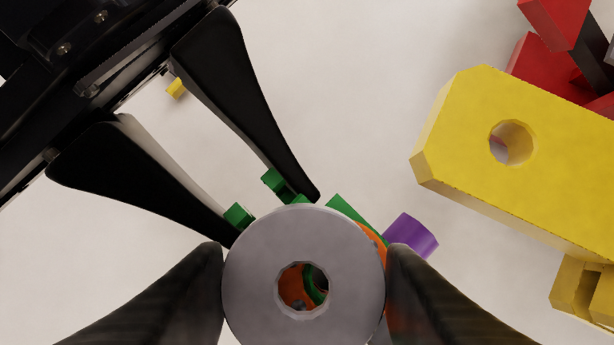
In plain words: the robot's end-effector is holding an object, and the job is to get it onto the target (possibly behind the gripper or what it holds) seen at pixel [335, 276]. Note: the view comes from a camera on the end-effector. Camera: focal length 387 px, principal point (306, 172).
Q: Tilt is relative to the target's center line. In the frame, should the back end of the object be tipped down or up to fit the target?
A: up
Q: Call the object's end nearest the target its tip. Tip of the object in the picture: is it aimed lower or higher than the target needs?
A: higher
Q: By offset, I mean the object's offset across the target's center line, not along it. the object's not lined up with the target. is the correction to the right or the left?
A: to the right
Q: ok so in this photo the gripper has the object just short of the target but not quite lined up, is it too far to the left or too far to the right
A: too far to the left
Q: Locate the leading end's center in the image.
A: (303, 279)
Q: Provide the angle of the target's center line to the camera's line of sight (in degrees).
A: 7°
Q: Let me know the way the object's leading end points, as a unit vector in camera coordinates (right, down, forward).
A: [0.01, -0.03, 1.00]
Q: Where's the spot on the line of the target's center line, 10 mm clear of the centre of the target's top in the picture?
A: (337, 280)
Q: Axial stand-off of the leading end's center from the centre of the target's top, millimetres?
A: Can't tell exactly when looking along the axis: about 0 to 12 mm. A look from the side would help.
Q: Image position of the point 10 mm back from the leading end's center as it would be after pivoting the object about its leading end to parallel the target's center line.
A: (303, 282)
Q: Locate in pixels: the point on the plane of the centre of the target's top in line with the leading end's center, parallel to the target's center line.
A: (303, 276)
